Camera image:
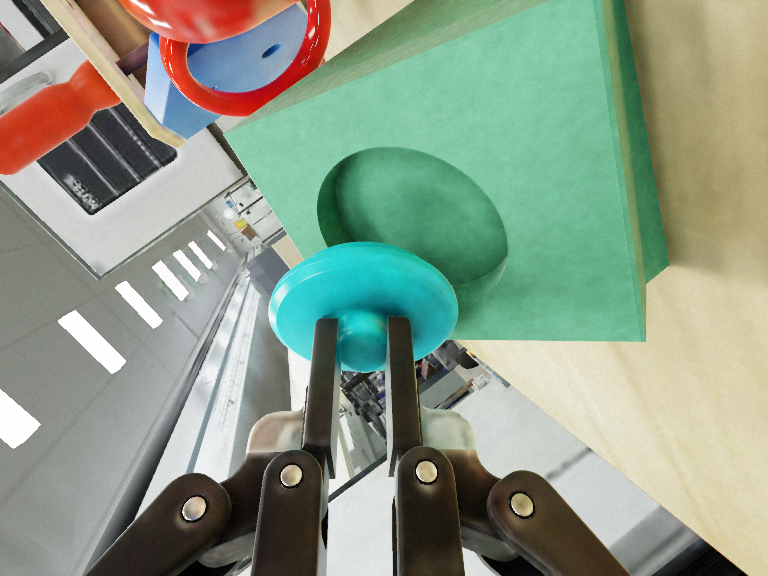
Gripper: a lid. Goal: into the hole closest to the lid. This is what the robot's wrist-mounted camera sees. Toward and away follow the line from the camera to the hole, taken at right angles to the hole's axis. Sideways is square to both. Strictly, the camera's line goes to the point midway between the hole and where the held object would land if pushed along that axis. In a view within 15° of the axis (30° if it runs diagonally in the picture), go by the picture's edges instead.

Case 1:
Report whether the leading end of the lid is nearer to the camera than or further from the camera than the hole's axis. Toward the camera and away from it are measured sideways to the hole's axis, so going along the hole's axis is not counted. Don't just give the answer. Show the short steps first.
Leading end at (364, 296), hole at (405, 240)
Gap along the axis ≈ 10.1 mm
Pushed straight in, it lands at (377, 275)
Its miss has a component of 44.9 px further from the camera
Scale that way ≈ 2.18 px/mm
Offset = 44.9 / 2.18 = 20.6 mm
Final answer: further
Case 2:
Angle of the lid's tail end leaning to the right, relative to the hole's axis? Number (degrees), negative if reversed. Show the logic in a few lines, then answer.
Leading end at (364, 296)
20 mm back along its center line: (363, 348)
If it were straight, that would be at (336, 342)
The difference has a component of 26.3 px to the right
At about 3.46 px/mm, that's 26.3 / 3.46 = 7.6 mm
Its tail end leans asin(7.6 / 20) = 22° that way, so its leading end points to the left
Final answer: 22
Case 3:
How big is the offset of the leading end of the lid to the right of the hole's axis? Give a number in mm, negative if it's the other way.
-1.8
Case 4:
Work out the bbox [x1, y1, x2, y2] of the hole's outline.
[317, 146, 507, 310]
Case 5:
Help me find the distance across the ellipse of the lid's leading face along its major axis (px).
151 px
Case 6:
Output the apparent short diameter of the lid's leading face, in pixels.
100 px
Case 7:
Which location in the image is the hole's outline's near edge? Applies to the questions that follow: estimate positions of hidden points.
(452, 164)
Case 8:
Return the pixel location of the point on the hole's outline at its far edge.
(372, 293)
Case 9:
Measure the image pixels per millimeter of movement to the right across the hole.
3.4
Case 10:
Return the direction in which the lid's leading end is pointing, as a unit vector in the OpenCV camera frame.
[-0.01, -0.74, 0.68]
